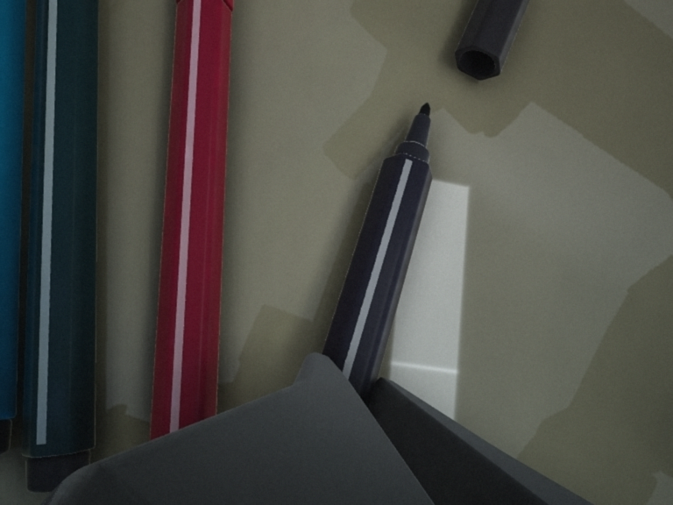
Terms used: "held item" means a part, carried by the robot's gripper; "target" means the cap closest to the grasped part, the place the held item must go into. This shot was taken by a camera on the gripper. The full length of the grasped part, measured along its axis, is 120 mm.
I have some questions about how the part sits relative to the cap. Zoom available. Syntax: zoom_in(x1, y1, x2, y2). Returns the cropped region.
zoom_in(210, 0, 500, 290)
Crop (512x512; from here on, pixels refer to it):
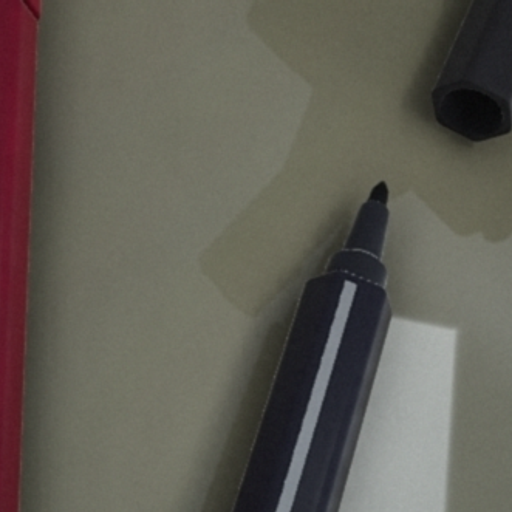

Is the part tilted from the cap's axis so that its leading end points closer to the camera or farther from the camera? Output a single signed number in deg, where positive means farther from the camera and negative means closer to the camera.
5

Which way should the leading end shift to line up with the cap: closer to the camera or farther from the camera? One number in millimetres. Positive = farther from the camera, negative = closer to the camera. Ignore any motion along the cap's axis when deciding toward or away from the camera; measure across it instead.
1.4

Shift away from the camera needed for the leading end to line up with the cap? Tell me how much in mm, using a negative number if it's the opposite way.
1.4

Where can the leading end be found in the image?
[383, 181]

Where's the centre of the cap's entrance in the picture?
[471, 112]

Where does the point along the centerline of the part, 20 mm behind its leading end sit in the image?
[344, 314]

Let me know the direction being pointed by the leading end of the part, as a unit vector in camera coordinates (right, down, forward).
[0.29, -0.88, 0.38]

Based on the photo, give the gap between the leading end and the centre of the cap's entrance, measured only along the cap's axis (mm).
15.5

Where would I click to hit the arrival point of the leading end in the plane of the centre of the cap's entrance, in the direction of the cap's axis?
[425, 86]
